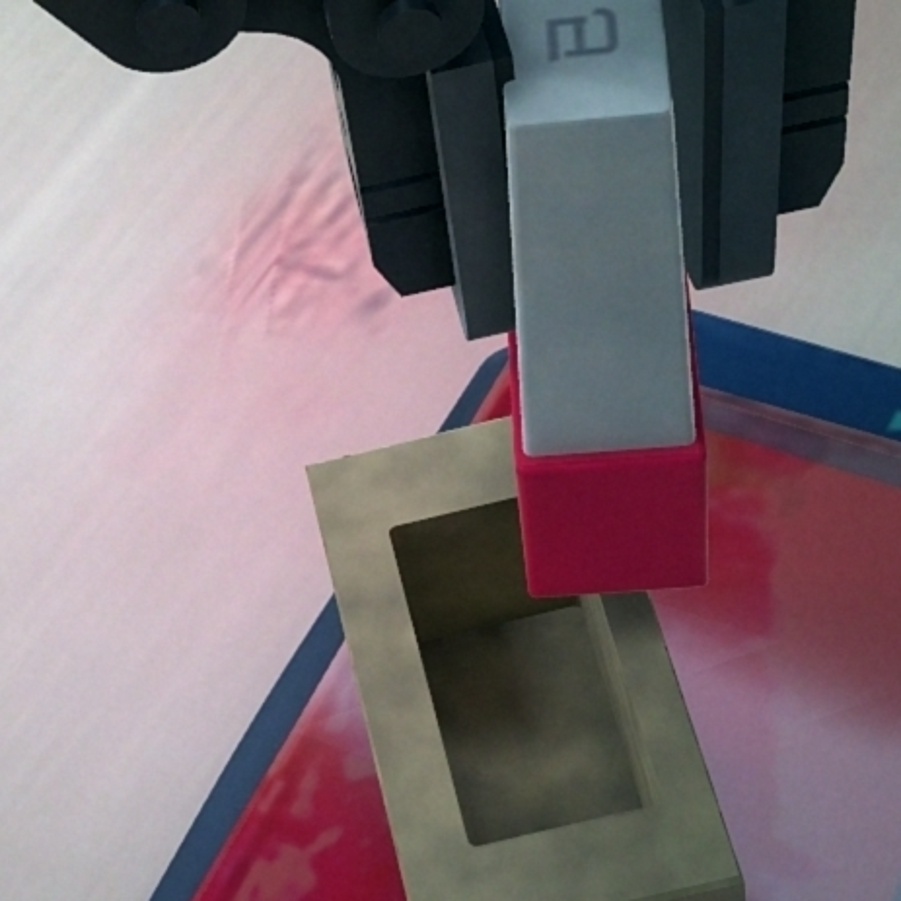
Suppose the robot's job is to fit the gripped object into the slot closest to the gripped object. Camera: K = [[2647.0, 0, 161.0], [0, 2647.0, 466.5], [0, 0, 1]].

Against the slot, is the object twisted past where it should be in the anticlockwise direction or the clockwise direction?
clockwise
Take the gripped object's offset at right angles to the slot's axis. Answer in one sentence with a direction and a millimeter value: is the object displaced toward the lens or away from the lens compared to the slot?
It is displaced 18.2 mm away from the lens.
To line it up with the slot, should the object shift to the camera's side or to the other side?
the camera's side
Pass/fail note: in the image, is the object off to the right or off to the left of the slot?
Off to the right
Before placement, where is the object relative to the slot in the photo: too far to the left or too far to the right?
It's too far to the right.
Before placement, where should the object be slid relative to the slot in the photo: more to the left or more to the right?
It should be slid more to the left.
